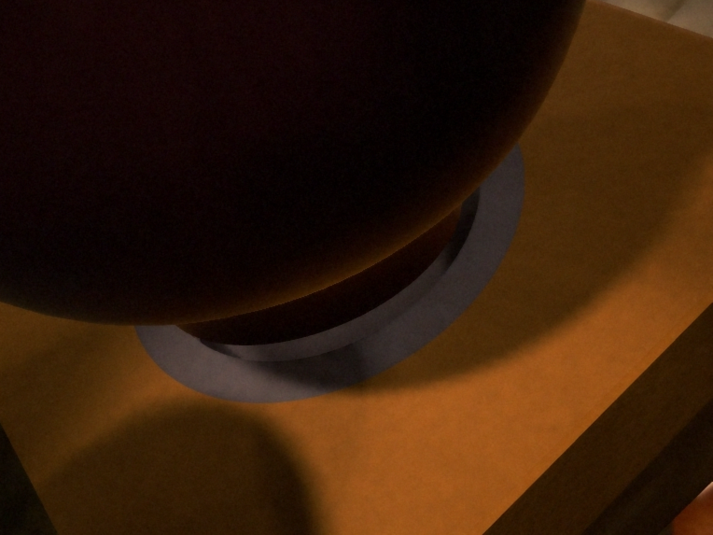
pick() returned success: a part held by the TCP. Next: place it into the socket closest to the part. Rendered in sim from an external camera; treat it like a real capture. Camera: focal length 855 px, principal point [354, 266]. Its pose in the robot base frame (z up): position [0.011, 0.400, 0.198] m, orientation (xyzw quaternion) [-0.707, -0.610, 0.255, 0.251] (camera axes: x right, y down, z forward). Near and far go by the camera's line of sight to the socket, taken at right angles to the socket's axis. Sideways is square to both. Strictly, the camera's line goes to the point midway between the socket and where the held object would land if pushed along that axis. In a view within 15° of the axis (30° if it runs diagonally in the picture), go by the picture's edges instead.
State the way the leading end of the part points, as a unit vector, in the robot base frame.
[0.20, 0.22, -0.95]

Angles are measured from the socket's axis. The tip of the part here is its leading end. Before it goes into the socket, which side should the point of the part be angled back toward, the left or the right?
It should be angled back toward the right.

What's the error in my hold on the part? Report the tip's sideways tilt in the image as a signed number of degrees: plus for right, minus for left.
-8°

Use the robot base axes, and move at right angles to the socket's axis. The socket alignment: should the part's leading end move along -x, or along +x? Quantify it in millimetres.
-x, 29.3 mm

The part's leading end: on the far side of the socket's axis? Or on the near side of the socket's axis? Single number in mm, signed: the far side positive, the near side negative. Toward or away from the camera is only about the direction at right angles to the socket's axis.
-29.7

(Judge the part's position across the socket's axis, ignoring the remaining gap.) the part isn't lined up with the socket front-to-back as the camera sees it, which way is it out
forward, toward the camera

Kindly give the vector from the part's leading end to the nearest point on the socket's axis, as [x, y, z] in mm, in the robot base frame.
[-29.3, -5.6, -1.8]

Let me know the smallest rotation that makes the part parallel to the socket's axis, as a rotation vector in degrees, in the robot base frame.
[5, 11, 4]

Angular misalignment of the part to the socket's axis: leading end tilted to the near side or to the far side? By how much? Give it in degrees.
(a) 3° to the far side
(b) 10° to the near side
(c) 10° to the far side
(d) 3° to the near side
b

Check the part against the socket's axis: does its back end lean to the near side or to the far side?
Far side

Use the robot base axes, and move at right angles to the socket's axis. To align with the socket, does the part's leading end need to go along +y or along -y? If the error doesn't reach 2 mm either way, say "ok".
-y
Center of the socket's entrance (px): [314, 215]
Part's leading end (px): [305, 230]
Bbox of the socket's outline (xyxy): [164, 96, 480, 360]
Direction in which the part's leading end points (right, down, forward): [0.30, 0.75, 0.59]
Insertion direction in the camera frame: [0.35, 0.60, 0.72]
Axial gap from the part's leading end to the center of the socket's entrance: 24.9 mm
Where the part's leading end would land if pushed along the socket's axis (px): [359, 316]
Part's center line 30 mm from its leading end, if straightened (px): [218, 92]
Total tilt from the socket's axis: 12°
